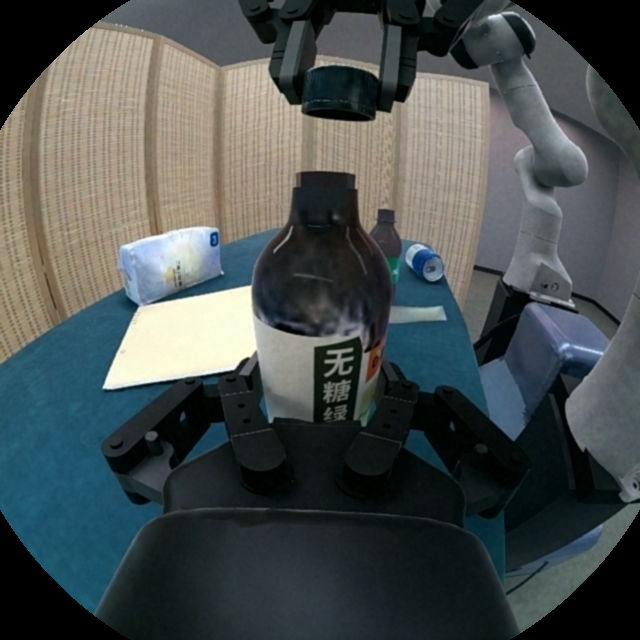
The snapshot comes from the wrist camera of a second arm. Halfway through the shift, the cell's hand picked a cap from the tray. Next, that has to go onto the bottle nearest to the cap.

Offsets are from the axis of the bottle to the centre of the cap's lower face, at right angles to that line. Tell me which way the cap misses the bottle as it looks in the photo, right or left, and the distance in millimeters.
Right, 4 millimeters

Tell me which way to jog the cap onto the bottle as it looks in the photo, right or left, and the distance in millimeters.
Left, 4 millimeters

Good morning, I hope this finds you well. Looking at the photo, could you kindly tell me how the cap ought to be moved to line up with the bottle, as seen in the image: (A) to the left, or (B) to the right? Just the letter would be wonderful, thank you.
A

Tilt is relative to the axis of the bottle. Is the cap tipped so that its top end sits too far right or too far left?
right

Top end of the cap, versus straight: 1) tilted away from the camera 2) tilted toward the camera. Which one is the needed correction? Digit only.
1

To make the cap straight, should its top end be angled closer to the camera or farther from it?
It should be angled farther from the camera.
